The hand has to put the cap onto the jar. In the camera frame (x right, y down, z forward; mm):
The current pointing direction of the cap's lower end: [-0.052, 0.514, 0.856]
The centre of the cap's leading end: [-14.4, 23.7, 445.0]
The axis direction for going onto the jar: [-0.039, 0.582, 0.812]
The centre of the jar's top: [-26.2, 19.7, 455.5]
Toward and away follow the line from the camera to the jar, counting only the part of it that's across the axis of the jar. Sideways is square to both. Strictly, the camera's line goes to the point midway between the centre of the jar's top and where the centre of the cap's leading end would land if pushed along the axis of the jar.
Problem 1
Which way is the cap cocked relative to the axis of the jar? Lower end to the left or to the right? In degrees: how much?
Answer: 1° left
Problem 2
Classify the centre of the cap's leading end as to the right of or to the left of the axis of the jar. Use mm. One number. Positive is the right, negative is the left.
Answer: 11
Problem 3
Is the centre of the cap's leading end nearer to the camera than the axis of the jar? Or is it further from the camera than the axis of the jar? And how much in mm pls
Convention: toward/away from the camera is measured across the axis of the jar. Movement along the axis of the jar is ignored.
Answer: 10 mm nearer
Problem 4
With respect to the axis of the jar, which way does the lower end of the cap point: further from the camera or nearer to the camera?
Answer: further
